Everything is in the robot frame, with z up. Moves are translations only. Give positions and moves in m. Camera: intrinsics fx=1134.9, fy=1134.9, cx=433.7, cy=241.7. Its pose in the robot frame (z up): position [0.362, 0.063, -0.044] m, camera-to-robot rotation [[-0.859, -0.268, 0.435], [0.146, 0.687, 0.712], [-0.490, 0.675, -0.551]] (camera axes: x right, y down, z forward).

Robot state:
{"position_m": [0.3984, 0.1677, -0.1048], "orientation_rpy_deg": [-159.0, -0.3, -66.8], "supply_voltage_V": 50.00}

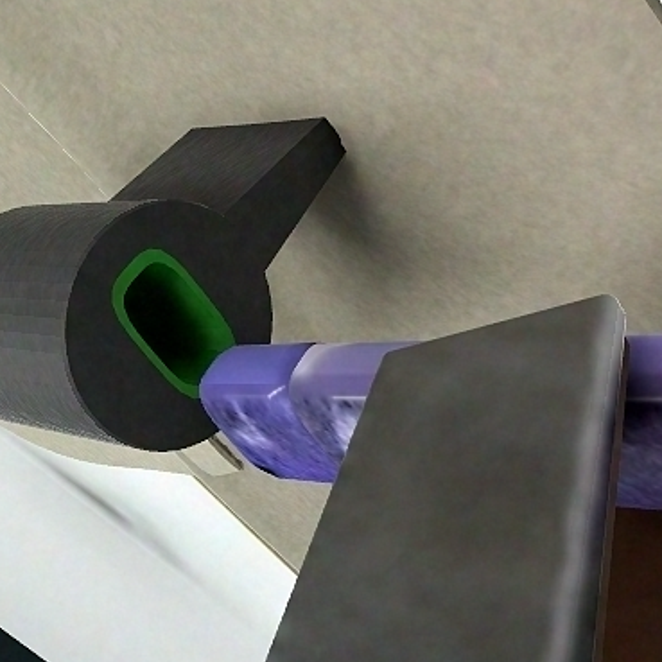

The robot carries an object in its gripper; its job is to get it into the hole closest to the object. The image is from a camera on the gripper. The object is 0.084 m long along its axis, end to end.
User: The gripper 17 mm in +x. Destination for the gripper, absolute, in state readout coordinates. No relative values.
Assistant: [0.4154, 0.1677, -0.1048]
